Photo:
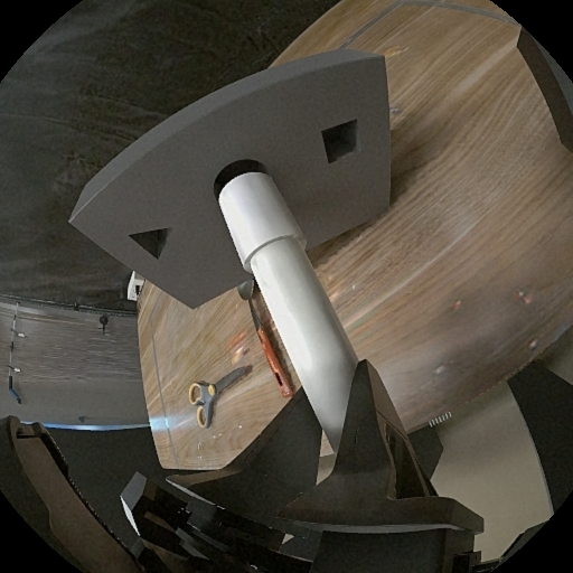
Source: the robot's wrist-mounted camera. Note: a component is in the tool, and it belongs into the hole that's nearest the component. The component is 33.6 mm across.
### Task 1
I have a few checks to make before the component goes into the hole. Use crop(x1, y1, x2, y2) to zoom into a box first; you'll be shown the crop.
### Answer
crop(130, 100, 450, 420)
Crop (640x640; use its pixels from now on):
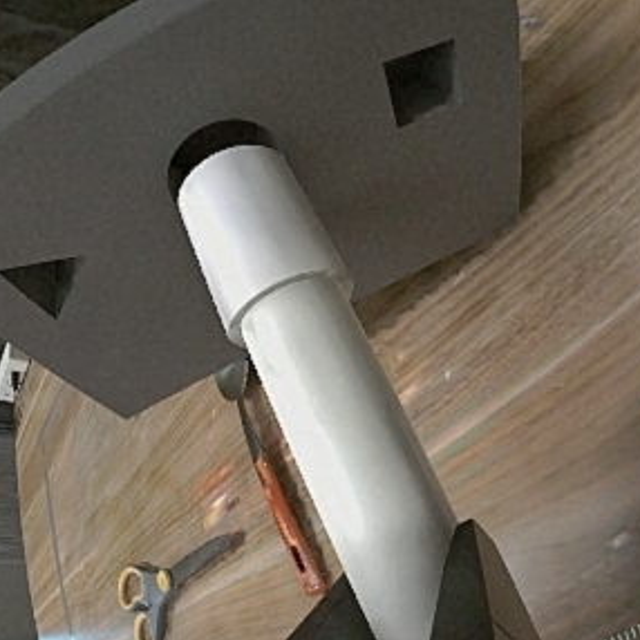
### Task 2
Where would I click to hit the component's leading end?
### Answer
[234, 189]
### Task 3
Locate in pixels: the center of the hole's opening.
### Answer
[226, 173]
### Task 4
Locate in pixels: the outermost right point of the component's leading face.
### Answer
[287, 165]
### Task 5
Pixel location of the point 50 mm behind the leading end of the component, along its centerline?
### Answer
[301, 332]
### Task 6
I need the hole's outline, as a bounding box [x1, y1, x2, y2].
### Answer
[166, 119, 283, 220]
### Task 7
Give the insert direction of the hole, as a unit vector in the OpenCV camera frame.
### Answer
[-0.35, -0.78, 0.51]
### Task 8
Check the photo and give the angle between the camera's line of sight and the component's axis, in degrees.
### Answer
49°
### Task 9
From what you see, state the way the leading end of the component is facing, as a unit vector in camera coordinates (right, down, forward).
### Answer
[-0.40, -0.86, 0.30]
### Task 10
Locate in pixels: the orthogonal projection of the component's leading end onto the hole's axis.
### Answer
[231, 183]
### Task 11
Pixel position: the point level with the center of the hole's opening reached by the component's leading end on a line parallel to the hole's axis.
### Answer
[229, 178]
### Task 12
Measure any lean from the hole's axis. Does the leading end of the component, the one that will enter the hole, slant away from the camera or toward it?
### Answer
toward
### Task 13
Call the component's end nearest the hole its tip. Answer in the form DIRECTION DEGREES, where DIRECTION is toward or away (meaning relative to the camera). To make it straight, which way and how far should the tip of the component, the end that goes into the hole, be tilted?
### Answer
away 13
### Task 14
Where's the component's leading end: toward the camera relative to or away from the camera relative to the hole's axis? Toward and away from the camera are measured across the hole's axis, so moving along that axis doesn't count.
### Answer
away
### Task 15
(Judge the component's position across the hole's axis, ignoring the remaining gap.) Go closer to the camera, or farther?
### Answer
Closer.
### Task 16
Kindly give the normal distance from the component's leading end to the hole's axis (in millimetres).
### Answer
2 mm
